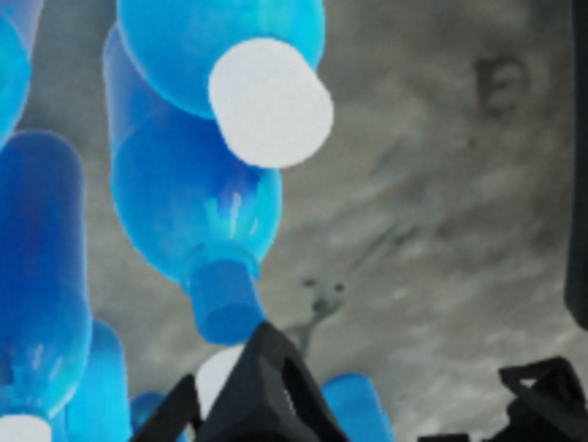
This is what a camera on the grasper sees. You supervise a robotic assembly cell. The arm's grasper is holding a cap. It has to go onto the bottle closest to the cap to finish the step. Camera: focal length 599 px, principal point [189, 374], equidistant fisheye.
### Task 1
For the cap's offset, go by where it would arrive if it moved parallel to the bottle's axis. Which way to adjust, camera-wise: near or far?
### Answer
Far.
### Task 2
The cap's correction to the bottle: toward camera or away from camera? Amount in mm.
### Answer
Away from camera, 8 mm.
